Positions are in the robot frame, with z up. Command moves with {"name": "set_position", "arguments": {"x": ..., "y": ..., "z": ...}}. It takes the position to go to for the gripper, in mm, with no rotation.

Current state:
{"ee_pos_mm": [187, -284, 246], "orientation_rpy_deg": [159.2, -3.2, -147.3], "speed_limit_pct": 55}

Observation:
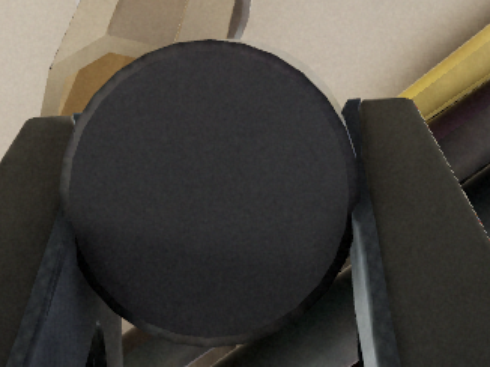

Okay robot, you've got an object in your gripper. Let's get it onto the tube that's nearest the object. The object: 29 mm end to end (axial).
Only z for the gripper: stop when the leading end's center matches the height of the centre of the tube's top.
{"name": "set_position", "arguments": {"x": 187, "y": -284, "z": 241}}
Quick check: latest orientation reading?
[159.2, -3.2, -147.3]
